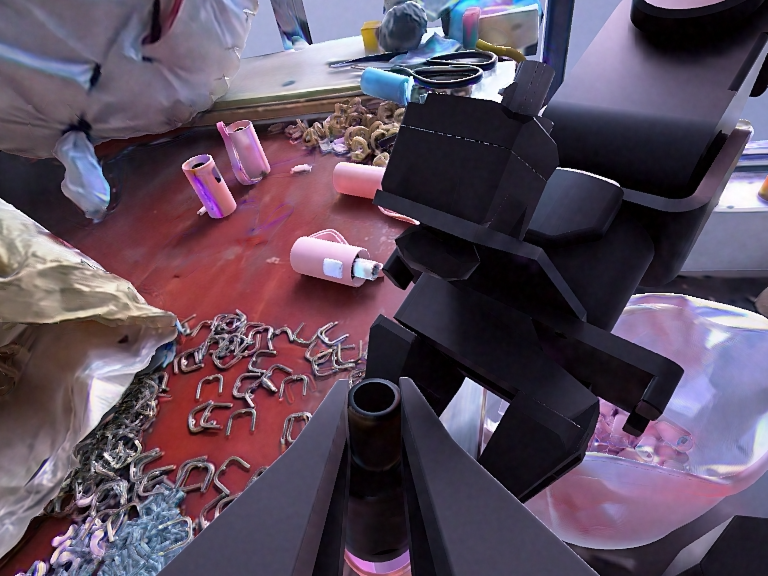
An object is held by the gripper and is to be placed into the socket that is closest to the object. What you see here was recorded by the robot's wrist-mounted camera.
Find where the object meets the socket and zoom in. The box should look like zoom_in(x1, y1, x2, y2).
zoom_in(220, 306, 490, 576)
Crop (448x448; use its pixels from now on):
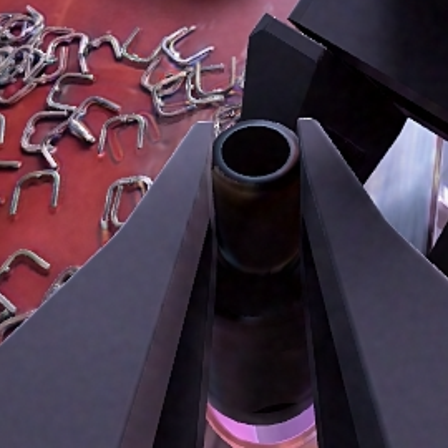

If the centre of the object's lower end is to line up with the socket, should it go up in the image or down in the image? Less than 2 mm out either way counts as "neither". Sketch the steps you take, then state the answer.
Lower end at [262, 349], socket at [269, 357]
Gap along the axis ≈ 5.1 mm
Pushed straight in, it lands at [267, 357]
Its miss has a component of 0.2 px up in the image
Scale that way ≈ 5.72 px/mm
Offset = 0.2 / 5.72 = 0.0 mm
=> neither

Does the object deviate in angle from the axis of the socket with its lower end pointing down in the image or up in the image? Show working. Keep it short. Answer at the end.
Lower end at [262, 349]
50 mm back along its center line: [256, 163]
If it were straight, that would be at [194, 246]
The difference has a component of 85.8 px up in the image
At about 6.61 px/mm, that's 85.8 / 6.61 = 13.0 mm
Its back end leans asin(13.0 / 50) = 15° that way, so its lower end points down in the image
=> Down

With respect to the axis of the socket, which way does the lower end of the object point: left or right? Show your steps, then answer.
Lower end at [262, 349]
50 mm back along its center line: [256, 163]
If it were straight, that would be at [194, 246]
The difference has a component of 53.3 px right
At about 6.73 px/mm, that's 53.3 / 6.73 = 7.9 mm
Its back end leans asin(7.9 / 50) = 9° that way, so its lower end points left
=> Left
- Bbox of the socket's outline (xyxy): [200, 283, 339, 442]
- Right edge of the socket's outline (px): [340, 353]
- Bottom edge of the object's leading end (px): [260, 428]
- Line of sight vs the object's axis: 30 degrees
